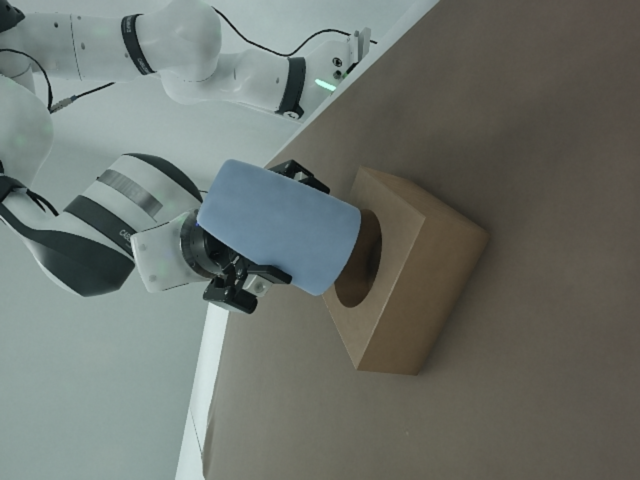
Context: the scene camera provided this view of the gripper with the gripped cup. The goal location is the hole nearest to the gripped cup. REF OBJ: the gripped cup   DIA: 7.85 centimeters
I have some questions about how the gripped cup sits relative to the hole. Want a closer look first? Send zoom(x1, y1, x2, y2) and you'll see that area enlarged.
zoom(200, 80, 490, 370)
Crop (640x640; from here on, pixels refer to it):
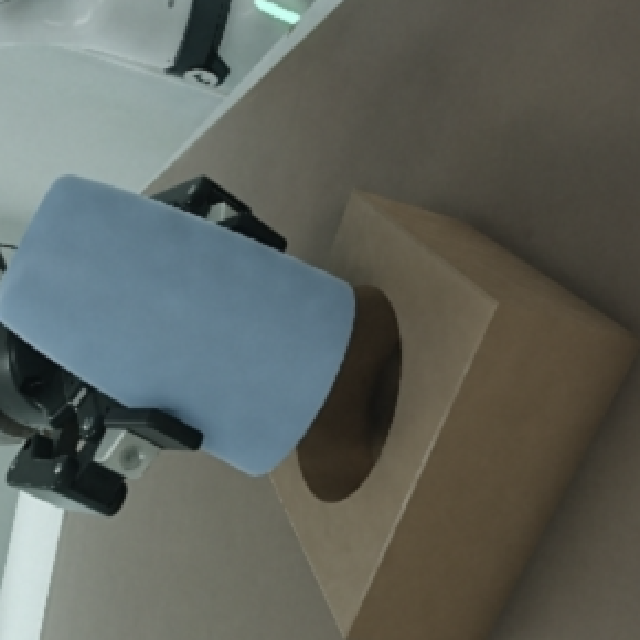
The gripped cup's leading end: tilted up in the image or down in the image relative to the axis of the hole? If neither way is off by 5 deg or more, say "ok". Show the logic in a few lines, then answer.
Leading end at (297, 378)
50 mm back along its center line: (176, 317)
If it were straight, that would be at (168, 351)
The difference has a component of 35.0 px up in the image
At about 2.85 px/mm, that's 35.0 / 2.85 = 12.3 mm
Its tail end leans asin(12.3 / 50) = 14° that way, so its leading end points down in the image
=> down
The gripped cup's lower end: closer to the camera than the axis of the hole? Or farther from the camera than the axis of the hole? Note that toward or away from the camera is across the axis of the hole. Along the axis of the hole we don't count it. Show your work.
Leading end at (297, 378), hole at (342, 392)
Gap along the axis ≈ 21.0 mm
Pushed straight in, it lands at (348, 388)
Its miss has a component of 4.4 px closer to the camera
Scale that way ≈ 1.18 px/mm
Offset = 4.4 / 1.18 = 3.7 mm
=> closer
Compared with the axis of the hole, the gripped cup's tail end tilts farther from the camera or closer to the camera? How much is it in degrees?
farther, 5 deg
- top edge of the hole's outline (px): (364, 284)
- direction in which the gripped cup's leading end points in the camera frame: [0.86, 0.43, 0.25]
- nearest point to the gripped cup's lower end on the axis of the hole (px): (292, 381)
